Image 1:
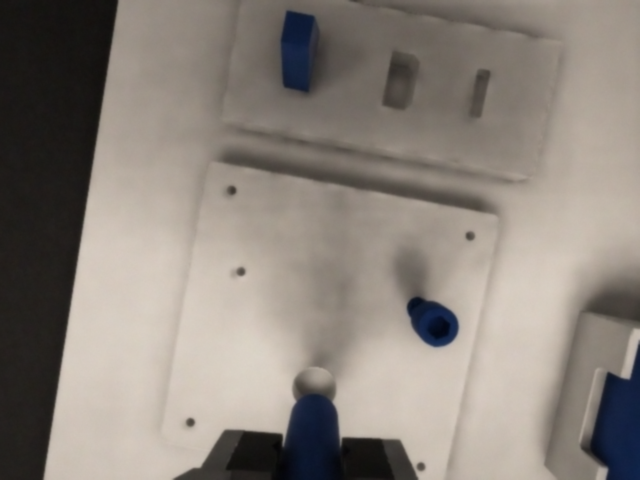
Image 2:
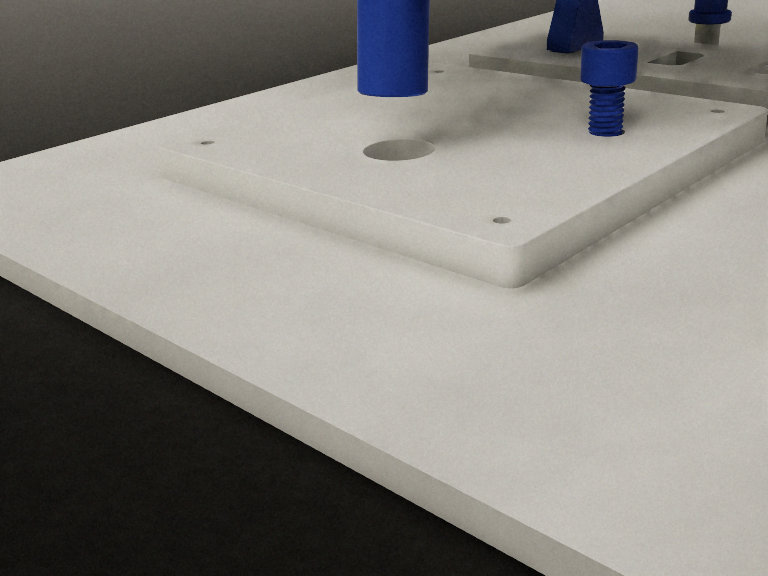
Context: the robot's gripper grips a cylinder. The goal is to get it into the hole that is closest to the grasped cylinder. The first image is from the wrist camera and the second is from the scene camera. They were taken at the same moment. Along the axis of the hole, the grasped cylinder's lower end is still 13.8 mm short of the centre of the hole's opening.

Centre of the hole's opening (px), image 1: (314, 388)
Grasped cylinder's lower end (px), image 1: (314, 417)
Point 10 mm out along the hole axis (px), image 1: (313, 404)
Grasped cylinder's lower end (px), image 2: (392, 92)
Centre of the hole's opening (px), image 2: (399, 149)
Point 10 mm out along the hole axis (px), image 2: (397, 106)
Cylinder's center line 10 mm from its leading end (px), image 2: (392, 46)
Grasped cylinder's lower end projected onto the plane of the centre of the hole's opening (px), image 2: (395, 151)
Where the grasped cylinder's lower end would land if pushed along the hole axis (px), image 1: (315, 394)

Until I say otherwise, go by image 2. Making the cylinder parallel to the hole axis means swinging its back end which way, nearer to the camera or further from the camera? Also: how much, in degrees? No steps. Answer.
Nearer, 6°

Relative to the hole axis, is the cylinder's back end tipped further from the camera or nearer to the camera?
Further

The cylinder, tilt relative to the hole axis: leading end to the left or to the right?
Left

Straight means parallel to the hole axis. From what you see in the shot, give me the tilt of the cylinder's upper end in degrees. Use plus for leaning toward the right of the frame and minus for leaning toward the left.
3°

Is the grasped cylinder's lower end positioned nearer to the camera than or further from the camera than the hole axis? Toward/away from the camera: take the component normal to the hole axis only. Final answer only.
Nearer

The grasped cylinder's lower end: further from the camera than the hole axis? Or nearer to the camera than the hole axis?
Nearer
